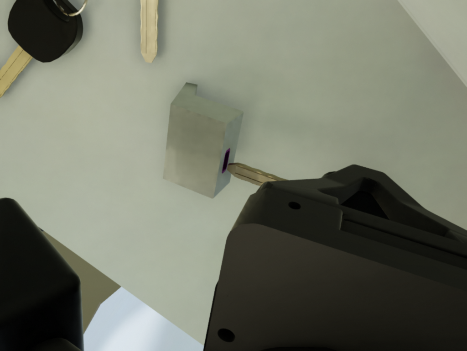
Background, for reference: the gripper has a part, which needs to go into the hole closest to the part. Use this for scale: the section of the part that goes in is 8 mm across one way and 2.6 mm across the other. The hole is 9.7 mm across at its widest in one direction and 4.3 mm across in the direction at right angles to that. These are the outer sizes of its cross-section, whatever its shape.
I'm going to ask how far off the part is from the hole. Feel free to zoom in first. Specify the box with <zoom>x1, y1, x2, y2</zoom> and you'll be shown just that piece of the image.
<zoom>200, 100, 300, 200</zoom>
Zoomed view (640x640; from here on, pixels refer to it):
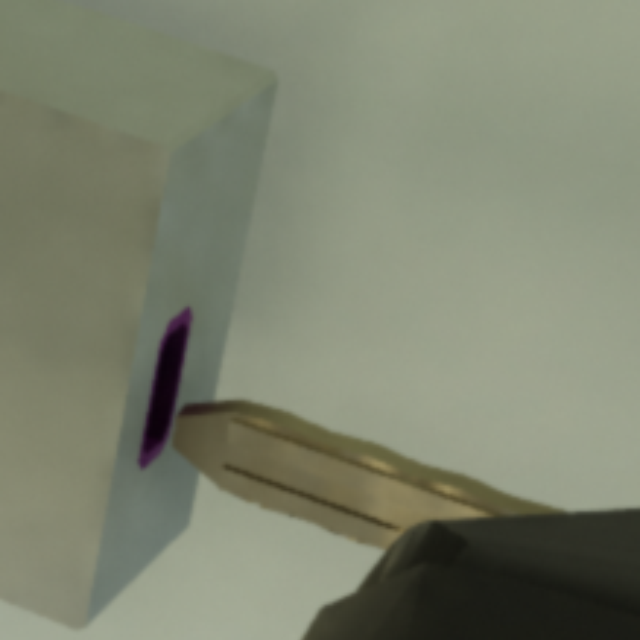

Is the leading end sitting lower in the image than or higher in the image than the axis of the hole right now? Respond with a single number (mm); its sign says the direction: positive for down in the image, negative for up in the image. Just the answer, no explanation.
+2.1

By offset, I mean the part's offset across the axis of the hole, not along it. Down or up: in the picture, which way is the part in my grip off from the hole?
down

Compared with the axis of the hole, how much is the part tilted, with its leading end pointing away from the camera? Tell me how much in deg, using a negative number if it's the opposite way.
-4

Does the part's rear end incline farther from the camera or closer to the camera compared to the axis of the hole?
Farther

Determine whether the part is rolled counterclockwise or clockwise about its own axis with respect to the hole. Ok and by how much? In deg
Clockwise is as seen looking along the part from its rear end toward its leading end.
Counterclockwise, 12°

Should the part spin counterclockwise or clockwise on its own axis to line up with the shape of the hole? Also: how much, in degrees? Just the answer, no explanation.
Clockwise, 12°

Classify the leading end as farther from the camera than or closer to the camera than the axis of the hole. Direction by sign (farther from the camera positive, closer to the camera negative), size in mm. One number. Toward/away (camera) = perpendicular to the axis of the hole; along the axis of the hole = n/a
+1.9
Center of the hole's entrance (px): x=165, y=388
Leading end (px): x=177, y=425
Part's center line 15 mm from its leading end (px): x=374, y=496
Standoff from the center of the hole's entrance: 1.2 mm
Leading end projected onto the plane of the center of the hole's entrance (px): x=162, y=419
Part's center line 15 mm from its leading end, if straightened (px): x=370, y=498
